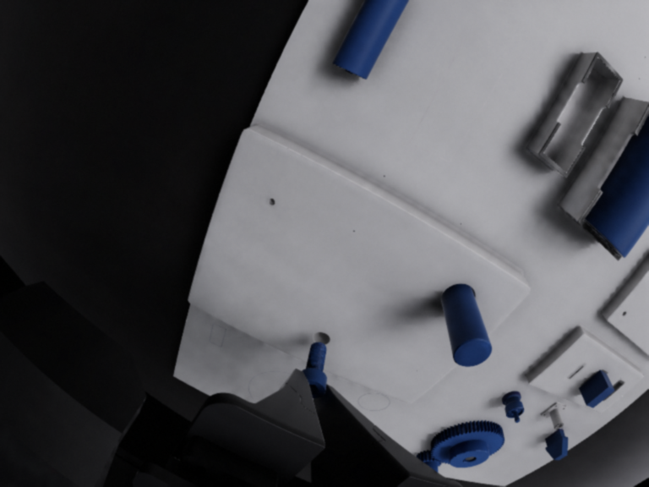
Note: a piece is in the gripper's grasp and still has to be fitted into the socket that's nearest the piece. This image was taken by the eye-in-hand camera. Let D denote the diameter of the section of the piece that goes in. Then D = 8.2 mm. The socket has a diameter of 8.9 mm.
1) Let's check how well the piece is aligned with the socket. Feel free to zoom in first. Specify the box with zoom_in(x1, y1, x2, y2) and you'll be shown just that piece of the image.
zoom_in(270, 290, 380, 400)
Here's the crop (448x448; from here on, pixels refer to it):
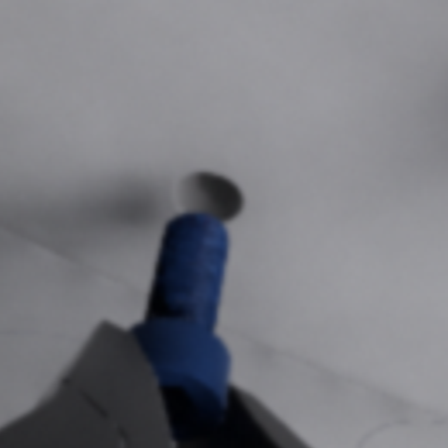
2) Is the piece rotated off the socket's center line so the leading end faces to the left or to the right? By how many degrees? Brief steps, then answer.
Leading end at (197, 236)
20 mm back along its center line: (174, 353)
If it were straight, that would be at (166, 359)
The difference has a component of 6.6 px to the right
At about 8.93 px/mm, that's 6.6 / 8.93 = 0.7 mm
Its tail end leans asin(0.7 / 20) = 2° that way, so its leading end points to the left
So: 2 degrees left
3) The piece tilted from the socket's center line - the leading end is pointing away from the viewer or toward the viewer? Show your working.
Leading end at (197, 236)
20 mm back along its center line: (174, 353)
If it were straight, that would be at (166, 359)
The difference has a component of 6.9 px toward the viewer
At about 5.32 px/mm, that's 6.9 / 5.32 = 1.3 mm
Its tail end leans asin(1.3 / 20) = 4° that way, so its leading end points away from the viewer
So: away
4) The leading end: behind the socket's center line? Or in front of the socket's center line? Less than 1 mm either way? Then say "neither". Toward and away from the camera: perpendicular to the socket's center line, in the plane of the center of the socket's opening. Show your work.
Leading end at (197, 236), socket at (207, 198)
Gap along the axis ≈ 9.3 mm
Pushed straight in, it lands at (209, 185)
Its miss has a component of 13.4 px toward the viewer
Scale that way ≈ 5.41 px/mm
Offset = 13.4 / 5.41 = 2.5 mm
So: in front
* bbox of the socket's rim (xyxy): [173, 173, 241, 223]
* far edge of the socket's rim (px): (202, 221)
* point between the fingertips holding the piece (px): (167, 383)
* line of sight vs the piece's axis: 43 degrees
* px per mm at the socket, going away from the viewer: 5.4
